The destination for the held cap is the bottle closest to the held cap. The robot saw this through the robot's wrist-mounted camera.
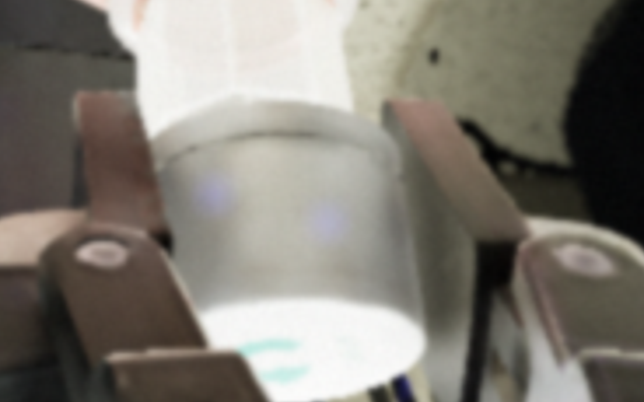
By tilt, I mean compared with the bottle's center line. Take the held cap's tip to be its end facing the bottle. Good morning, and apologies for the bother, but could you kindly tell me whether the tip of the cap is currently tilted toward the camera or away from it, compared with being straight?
Toward

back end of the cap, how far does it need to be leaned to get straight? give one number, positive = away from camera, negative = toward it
-4°

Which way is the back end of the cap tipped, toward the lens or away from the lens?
Away from the lens

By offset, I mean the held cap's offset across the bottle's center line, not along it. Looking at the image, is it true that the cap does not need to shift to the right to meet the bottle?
Yes

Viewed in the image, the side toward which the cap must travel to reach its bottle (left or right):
Left

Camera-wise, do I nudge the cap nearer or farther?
farther

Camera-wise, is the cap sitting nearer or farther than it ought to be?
nearer

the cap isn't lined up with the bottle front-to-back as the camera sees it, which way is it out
forward, toward the camera
